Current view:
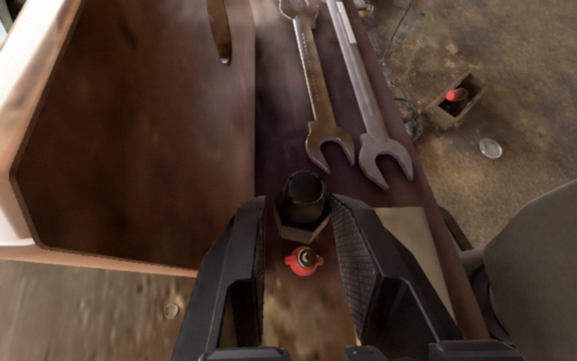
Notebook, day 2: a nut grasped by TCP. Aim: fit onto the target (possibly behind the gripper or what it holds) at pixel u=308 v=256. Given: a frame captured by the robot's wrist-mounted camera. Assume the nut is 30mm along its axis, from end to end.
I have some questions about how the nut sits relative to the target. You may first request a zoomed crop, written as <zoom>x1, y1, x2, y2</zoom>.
<zoom>230, 160, 340, 270</zoom>
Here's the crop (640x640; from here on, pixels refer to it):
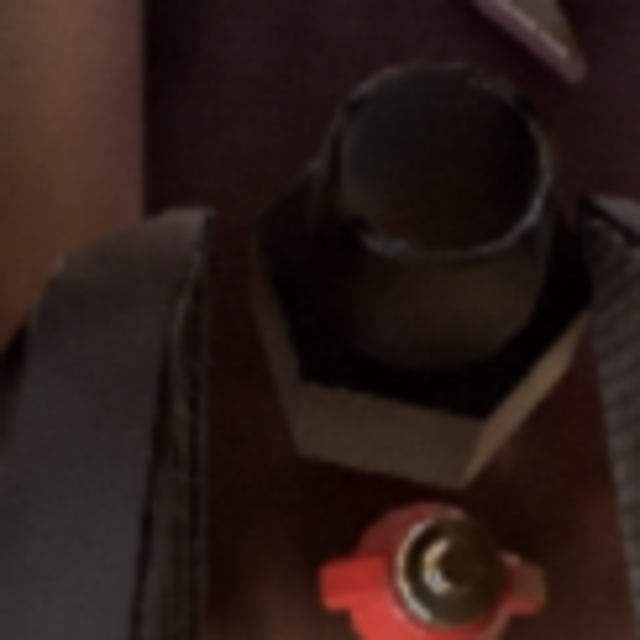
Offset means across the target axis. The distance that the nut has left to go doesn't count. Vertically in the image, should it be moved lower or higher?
Lower
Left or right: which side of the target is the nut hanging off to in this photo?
left
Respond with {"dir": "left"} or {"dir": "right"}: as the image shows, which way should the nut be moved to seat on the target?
{"dir": "right"}
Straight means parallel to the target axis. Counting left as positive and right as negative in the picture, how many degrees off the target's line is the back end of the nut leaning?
2°
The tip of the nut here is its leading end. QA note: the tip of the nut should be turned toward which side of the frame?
Left
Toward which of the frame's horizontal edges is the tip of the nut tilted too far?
Toward the bottom edge
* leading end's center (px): (405, 342)
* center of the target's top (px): (456, 565)
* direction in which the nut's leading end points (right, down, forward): [-0.04, 0.51, 0.86]
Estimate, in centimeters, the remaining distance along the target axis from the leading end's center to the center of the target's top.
Can't tell exactly from nearly end-on: roughly 2.80 to 4.40 cm. A look from the side would help.
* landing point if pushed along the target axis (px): (365, 433)
